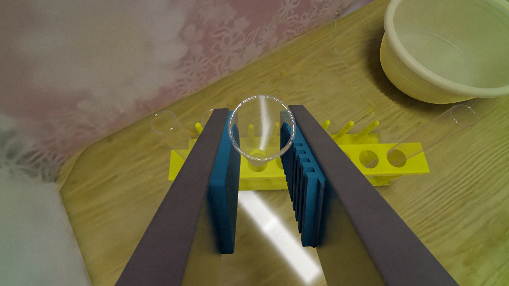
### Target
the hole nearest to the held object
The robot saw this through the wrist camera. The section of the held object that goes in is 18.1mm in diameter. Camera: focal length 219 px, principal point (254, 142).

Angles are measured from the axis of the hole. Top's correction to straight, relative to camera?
13.8° away from the camera.

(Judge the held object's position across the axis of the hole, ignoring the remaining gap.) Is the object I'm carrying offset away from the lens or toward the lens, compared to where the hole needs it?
It's offset away from the lens.

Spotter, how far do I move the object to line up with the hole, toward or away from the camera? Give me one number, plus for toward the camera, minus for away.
+2.2 mm

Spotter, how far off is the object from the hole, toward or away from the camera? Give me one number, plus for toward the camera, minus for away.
-2.2 mm
